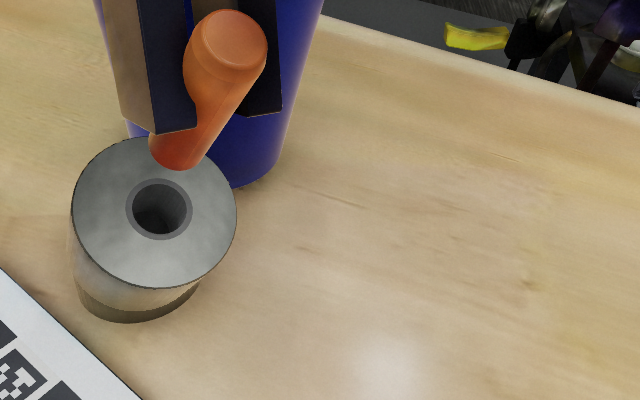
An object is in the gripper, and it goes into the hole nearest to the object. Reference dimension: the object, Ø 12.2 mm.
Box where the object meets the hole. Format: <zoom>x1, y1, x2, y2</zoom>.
<zoom>20, 0, 330, 310</zoom>
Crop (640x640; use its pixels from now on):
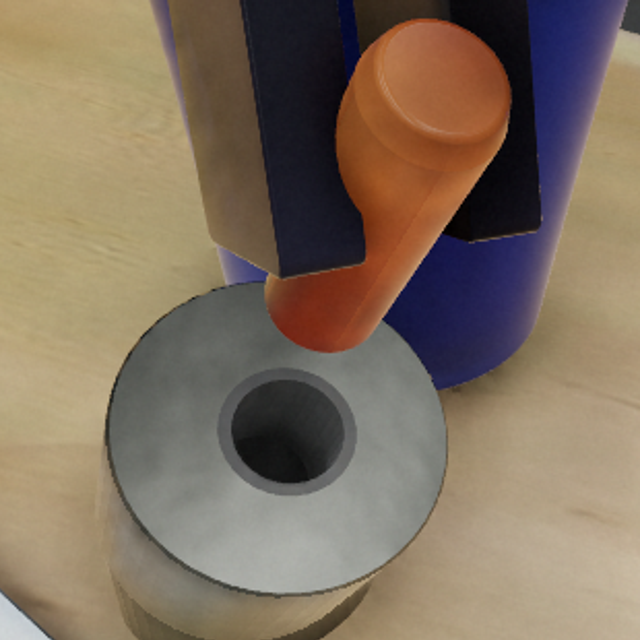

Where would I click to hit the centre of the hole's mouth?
(288, 430)

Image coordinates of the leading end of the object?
(322, 301)

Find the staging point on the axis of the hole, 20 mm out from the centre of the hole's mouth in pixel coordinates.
(320, 376)

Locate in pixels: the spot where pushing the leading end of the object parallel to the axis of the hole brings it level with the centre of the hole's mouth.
(274, 397)

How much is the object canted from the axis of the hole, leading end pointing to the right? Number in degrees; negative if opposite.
-1

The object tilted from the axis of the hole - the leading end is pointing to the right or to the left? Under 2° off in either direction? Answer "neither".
neither

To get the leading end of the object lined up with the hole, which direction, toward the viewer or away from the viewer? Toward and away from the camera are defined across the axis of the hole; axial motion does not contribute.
Toward

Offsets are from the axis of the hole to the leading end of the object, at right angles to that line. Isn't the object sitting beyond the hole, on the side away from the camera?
Yes
